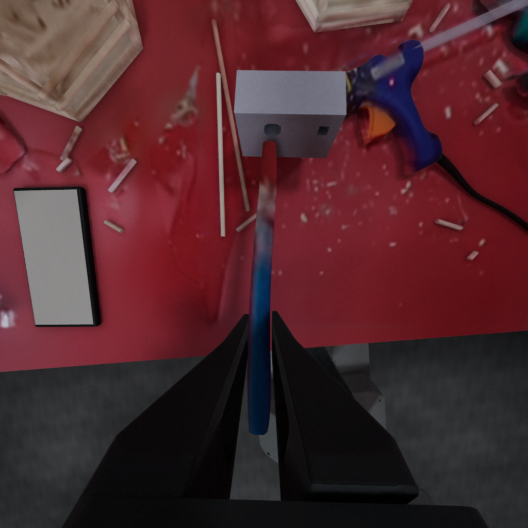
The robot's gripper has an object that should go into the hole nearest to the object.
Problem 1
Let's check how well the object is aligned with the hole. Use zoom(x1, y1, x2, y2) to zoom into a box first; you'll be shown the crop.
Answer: zoom(220, 100, 320, 200)
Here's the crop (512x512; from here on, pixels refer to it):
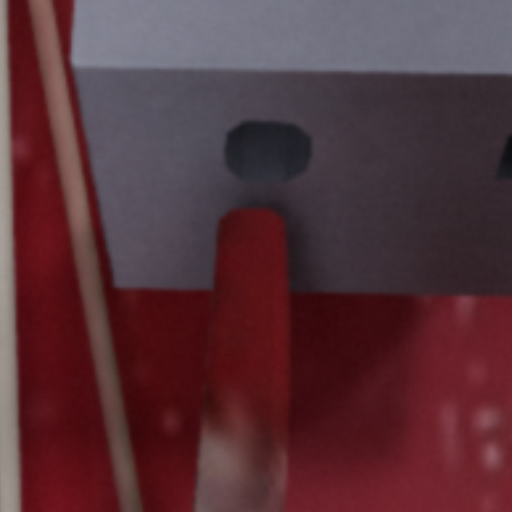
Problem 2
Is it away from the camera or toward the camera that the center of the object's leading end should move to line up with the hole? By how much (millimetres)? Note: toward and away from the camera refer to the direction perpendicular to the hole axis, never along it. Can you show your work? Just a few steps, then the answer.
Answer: Leading end at [251, 231], hole at [267, 153]
Gap along the axis ≈ 5.7 mm
Pushed straight in, it lands at [252, 194]
Its miss has a component of 41.8 px away from the camera
Scale that way ≈ 6.31 px/mm
Offset = 41.8 / 6.31 = 6.6 mm
=> 6.6 mm toward
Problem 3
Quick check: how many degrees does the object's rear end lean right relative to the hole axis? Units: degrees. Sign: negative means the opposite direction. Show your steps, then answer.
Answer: Leading end at [251, 231]
30 mm back along its center line: [243, 429]
If it were straight, that would be at [243, 430]
The difference has a component of 0.5 px left
At about 7.31 px/mm, that's 0.5 / 7.31 = 0.1 mm
Its rear end leans asin(0.1 / 30) = 0° that way
=> 0
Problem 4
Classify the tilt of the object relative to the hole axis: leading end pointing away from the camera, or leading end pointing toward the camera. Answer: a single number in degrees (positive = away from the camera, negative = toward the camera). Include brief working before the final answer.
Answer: Leading end at [251, 231]
30 mm back along its center line: [243, 429]
If it were straight, that would be at [243, 430]
The difference has a component of 0.5 px toward the camera
At about 4.26 px/mm, that's 0.5 / 4.26 = 0.1 mm
Its rear end leans asin(0.1 / 30) = 0° that way
=> 0
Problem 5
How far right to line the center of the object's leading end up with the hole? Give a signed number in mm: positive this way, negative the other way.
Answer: 1.9
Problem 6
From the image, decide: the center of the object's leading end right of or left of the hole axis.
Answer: Left
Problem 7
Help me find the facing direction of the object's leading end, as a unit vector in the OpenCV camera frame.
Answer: [0.04, -0.99, 0.13]
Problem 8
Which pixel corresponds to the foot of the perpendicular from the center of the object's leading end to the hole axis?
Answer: [266, 191]
